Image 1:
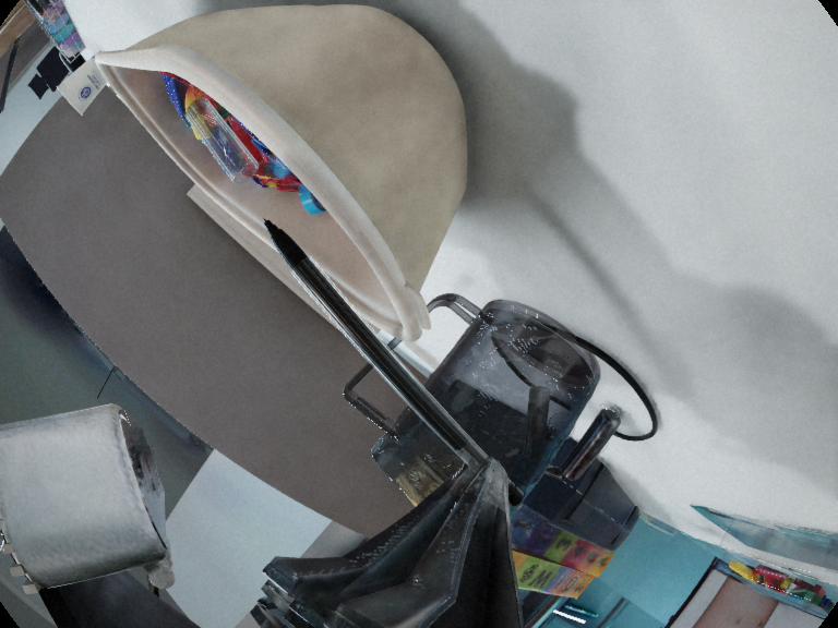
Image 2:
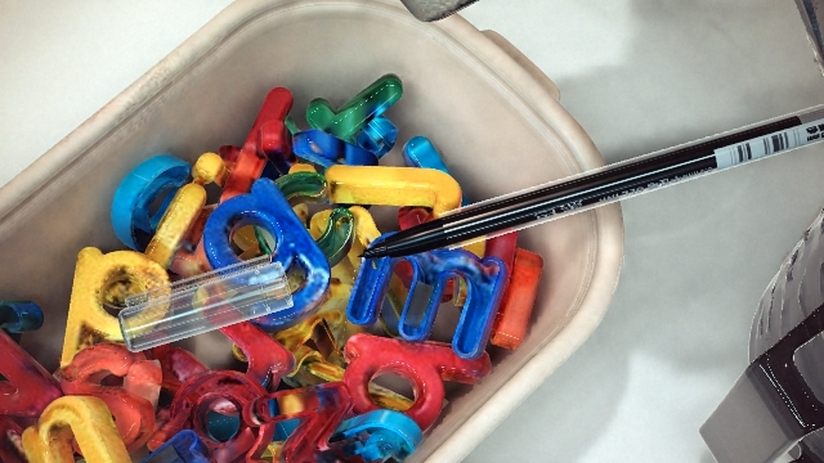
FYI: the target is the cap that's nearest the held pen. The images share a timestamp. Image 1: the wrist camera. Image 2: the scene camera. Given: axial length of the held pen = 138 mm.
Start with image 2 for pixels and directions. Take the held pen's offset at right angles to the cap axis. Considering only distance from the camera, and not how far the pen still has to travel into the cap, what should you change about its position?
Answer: Move it farther from the camera
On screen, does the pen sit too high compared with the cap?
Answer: Yes
